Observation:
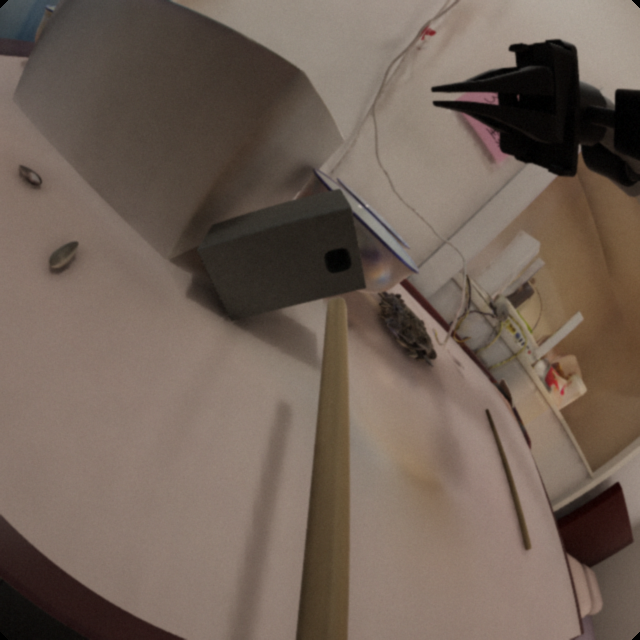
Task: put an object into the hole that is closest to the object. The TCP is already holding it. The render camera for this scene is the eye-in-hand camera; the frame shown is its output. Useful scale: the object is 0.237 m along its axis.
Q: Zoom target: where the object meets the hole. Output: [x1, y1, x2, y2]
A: [240, 210, 390, 360]
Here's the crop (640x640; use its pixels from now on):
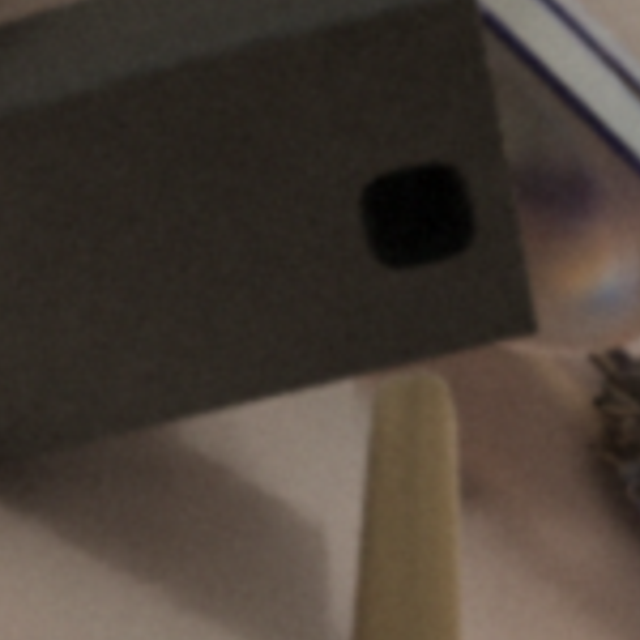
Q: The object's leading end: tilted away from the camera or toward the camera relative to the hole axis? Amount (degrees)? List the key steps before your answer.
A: If it were straight, the object would be seen about 36° from end-on
It's seen about 27° from end-on
Its tail end leans 36 - 27 = 9° toward the camera, so its leading end points away from the camera
Final answer: away, 9 deg
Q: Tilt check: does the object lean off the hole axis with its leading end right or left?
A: right
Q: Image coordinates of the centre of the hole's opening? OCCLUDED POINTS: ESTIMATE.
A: (418, 216)
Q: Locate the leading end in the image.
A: (414, 402)
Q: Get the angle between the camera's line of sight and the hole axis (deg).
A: 28 deg
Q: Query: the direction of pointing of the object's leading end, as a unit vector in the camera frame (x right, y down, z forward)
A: [0.06, -0.50, 0.86]
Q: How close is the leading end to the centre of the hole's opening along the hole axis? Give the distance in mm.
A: 32.1 mm
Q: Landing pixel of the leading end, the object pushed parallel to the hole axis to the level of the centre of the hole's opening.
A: (375, 230)
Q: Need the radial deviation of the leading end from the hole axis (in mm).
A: 4.8 mm
